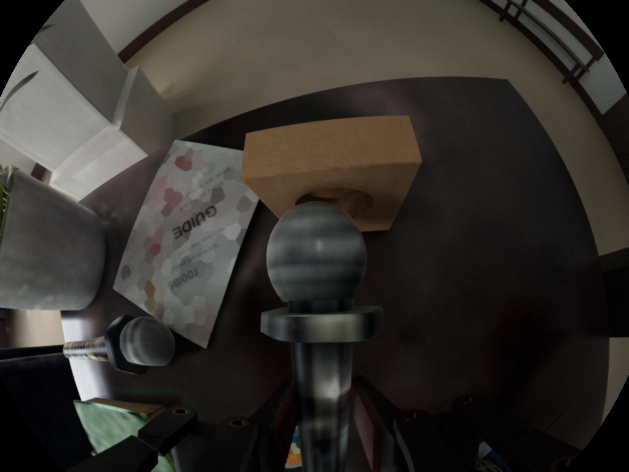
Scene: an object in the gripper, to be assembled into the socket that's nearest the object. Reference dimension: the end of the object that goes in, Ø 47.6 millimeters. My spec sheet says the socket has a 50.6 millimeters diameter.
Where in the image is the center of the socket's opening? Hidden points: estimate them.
[334, 205]
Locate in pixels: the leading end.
[315, 204]
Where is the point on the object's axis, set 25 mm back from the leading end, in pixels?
[316, 247]
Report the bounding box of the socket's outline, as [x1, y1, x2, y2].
[295, 187, 373, 217]
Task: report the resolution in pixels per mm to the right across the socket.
1.5
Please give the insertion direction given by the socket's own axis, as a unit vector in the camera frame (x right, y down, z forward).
[-0.03, -0.97, 0.25]
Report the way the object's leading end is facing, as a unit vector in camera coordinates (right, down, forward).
[-0.03, -0.97, 0.23]
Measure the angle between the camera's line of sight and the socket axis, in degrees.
68°
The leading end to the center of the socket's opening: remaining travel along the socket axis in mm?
5.3 mm
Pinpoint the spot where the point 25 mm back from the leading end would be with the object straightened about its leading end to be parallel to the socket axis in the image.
[316, 247]
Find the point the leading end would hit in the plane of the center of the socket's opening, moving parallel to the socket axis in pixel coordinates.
[314, 196]
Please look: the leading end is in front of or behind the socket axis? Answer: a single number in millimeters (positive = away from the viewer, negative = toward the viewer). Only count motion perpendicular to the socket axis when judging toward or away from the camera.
-15.3
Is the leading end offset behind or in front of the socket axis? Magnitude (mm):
in front, 15.3 mm
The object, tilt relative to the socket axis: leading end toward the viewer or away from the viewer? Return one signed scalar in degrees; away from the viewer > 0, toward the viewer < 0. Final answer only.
-1
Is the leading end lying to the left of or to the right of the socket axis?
left
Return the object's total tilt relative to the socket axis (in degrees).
1°
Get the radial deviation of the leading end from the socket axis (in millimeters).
19.4 mm
